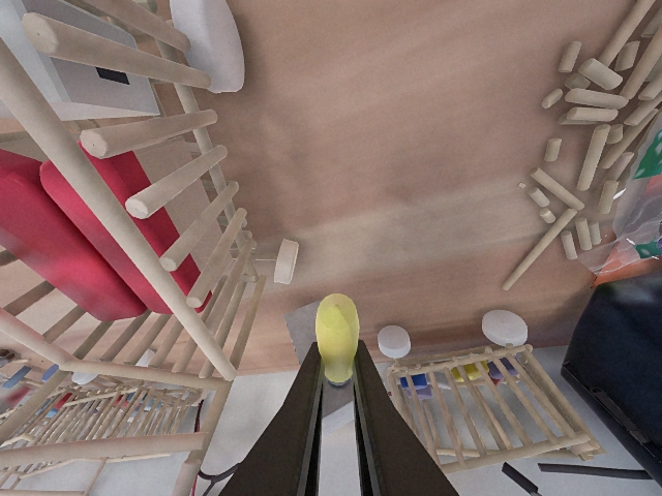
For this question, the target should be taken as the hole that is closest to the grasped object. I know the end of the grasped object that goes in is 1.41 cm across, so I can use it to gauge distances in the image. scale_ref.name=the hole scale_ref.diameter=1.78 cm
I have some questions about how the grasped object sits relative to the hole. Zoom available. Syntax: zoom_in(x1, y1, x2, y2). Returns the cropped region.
zoom_in(270, 310, 420, 460)
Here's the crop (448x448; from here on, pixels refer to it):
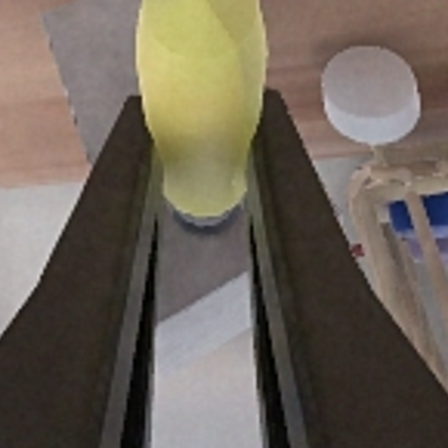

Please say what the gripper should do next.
Swing the grasped object's rear end 11° away from the viewer, pivoting on its leading end. Move the grasped object 6 mm away from the viewer. Then push it straight in.

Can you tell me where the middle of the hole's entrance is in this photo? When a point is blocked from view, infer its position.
(204, 190)

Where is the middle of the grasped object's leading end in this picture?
(204, 186)

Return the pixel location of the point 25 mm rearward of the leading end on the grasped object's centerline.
(201, 155)

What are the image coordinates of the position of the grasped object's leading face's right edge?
(238, 182)

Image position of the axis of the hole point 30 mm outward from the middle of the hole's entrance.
(198, 125)

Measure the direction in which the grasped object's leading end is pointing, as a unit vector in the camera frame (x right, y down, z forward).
[0.04, 0.66, 0.75]

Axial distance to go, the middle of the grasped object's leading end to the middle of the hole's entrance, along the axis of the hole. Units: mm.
18 mm

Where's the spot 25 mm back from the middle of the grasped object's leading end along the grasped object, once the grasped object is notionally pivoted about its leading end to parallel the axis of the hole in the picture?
(198, 124)

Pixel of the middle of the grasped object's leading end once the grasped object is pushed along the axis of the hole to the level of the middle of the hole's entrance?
(207, 221)

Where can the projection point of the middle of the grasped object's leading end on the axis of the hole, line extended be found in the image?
(201, 154)

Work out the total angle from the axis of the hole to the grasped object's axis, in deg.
11
